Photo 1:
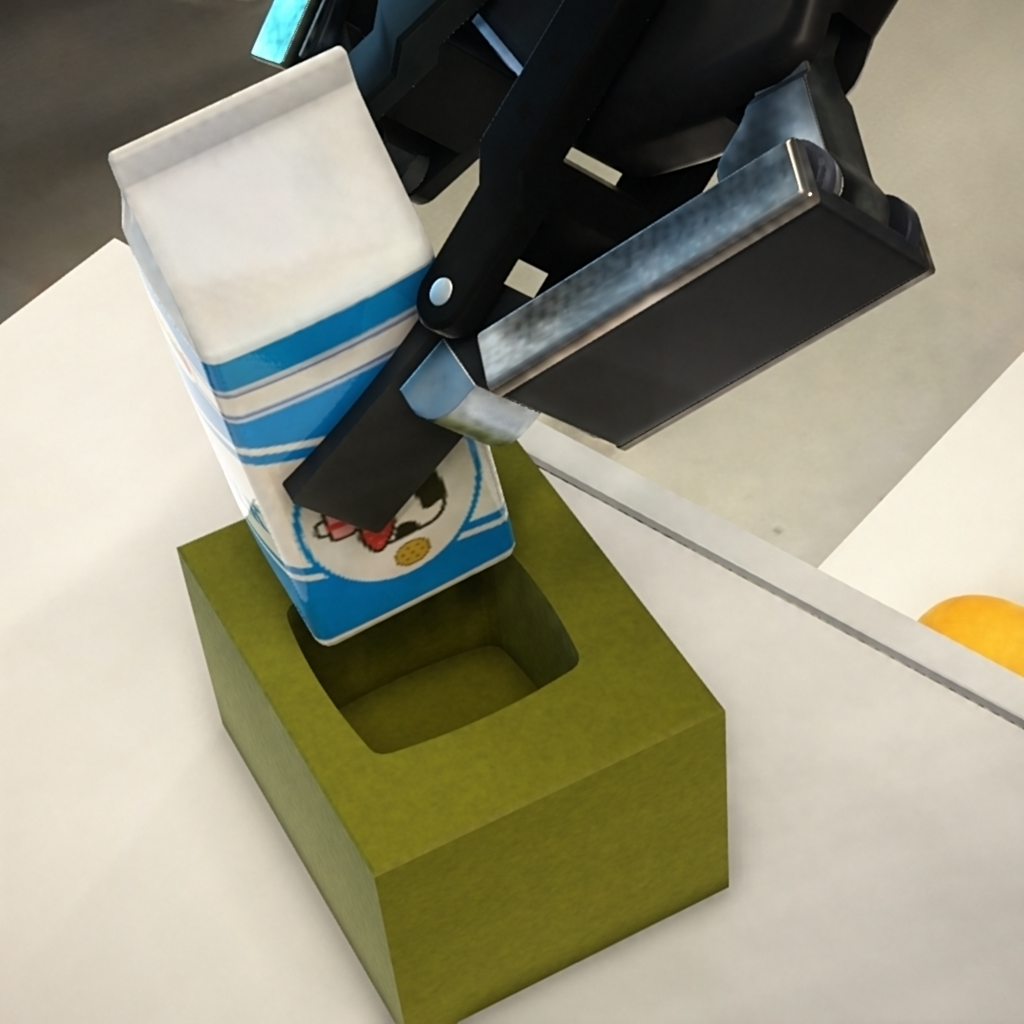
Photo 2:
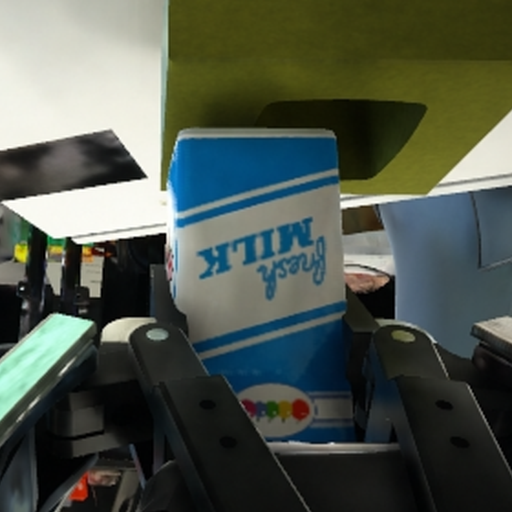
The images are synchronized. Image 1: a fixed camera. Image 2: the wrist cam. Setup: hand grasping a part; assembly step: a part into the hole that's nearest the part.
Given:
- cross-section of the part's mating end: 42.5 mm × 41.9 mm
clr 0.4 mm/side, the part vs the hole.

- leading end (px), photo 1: (379, 533)
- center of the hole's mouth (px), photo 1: (431, 635)
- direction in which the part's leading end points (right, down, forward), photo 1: [0.17, 0.61, 0.77]
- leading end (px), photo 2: (242, 156)
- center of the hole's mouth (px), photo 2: (325, 145)
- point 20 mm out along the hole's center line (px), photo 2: (330, 213)
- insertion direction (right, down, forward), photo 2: [0.02, -0.95, 0.30]
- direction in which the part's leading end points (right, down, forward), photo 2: [0.00, -0.98, 0.18]
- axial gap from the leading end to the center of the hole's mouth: 0.5 cm
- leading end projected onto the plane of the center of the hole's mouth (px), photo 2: (242, 141)
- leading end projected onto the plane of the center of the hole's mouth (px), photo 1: (382, 550)

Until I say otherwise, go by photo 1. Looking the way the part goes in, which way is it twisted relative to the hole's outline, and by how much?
Clockwise, 2°

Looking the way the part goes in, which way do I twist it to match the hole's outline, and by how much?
Counterclockwise, 2°

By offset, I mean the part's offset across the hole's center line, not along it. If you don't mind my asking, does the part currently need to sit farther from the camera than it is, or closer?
closer

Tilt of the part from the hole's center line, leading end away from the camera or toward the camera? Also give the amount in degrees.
away, 4°

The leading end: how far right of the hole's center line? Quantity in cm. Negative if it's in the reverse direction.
-0.6

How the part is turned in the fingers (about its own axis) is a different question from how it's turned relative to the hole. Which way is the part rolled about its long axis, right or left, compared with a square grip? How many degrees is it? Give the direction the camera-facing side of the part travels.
0°
